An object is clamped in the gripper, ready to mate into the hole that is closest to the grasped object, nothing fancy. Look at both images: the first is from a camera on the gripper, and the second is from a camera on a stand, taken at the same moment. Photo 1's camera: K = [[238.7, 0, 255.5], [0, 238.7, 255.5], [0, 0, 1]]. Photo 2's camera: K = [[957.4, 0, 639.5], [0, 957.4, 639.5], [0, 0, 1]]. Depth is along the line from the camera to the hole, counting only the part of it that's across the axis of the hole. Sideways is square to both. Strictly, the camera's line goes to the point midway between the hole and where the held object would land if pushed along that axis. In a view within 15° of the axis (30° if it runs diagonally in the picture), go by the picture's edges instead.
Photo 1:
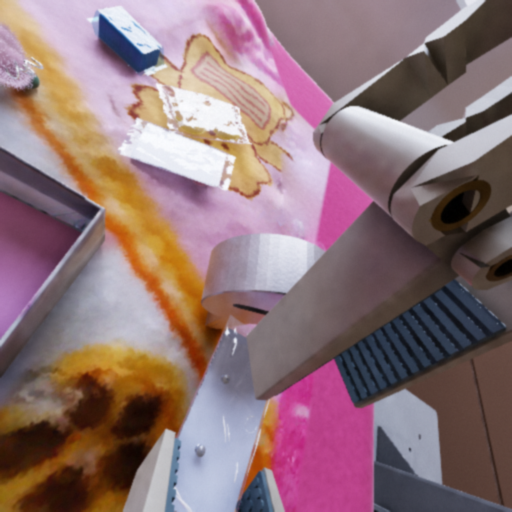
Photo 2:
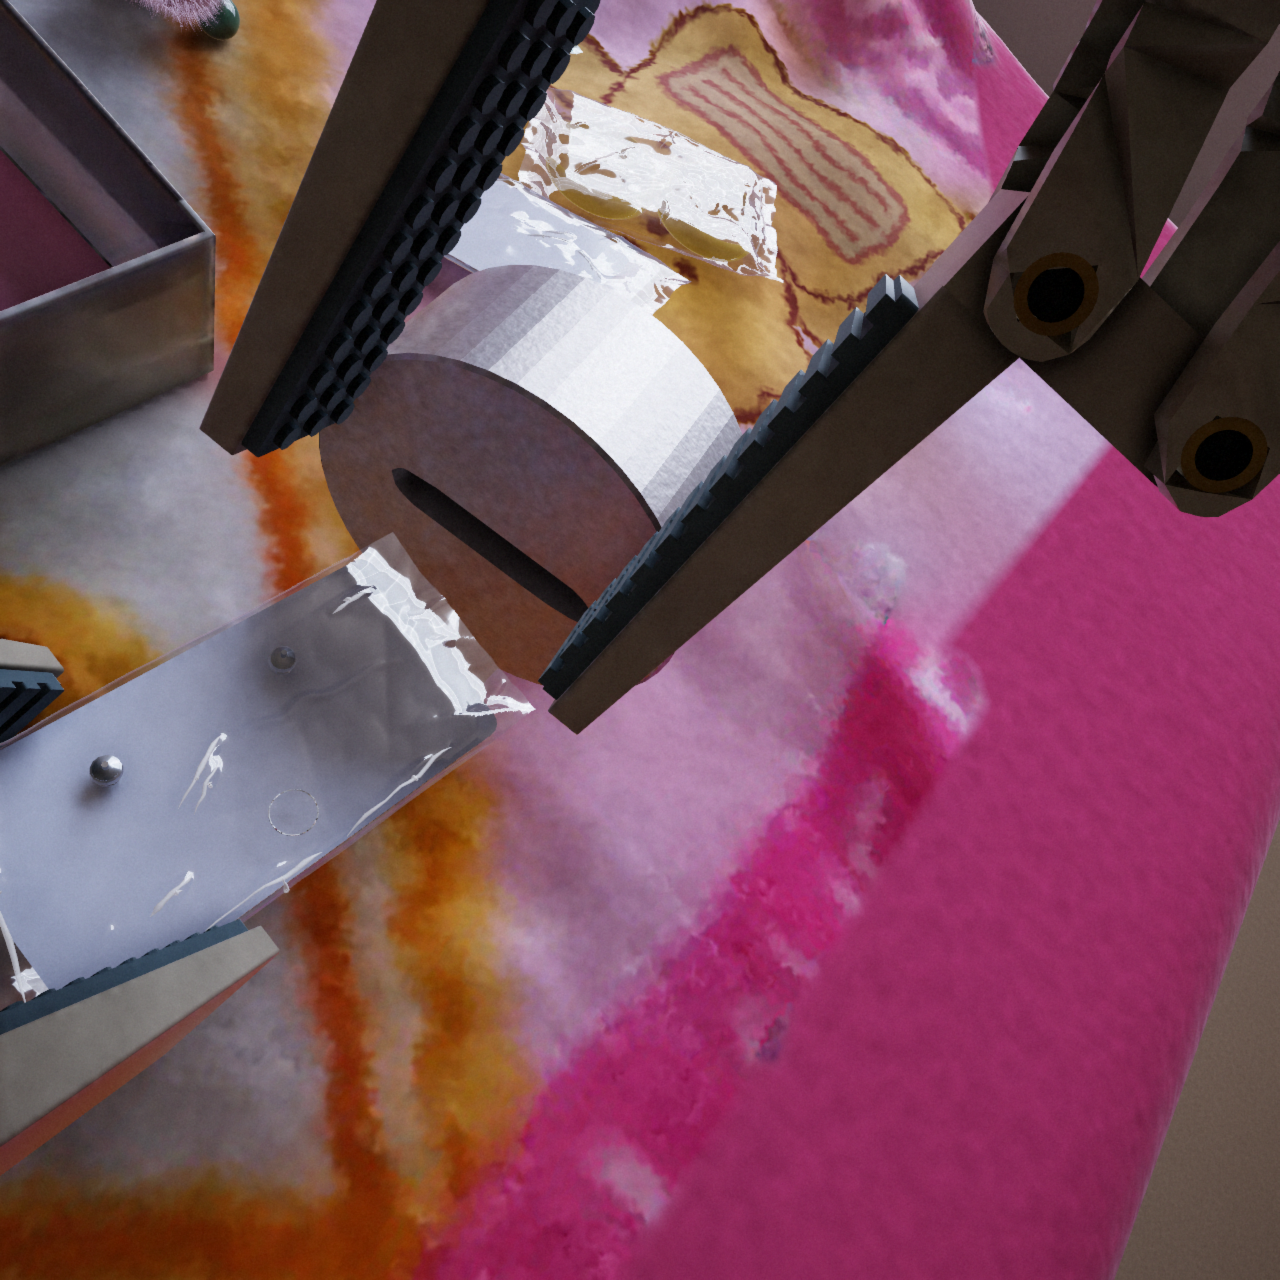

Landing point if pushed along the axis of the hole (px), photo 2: (489, 589)
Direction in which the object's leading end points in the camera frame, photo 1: [0.34, -0.77, 0.54]
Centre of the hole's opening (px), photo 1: (265, 312)
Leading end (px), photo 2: (463, 620)
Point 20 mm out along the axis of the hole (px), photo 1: (262, 354)
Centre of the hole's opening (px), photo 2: (492, 547)
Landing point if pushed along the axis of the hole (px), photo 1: (259, 316)
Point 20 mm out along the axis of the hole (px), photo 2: (419, 631)
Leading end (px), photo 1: (258, 331)
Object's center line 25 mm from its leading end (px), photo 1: (240, 379)
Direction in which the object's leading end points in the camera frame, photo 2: [0.67, -0.49, 0.56]

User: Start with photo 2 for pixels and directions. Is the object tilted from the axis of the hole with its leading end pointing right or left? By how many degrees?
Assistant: 16.6 degrees right
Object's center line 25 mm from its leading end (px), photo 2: (334, 699)

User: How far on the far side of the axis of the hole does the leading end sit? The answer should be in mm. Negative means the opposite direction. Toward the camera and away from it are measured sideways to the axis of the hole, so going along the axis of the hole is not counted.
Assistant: 10

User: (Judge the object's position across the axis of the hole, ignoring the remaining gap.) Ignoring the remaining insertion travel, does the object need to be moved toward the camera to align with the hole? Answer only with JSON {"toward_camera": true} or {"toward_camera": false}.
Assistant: {"toward_camera": true}
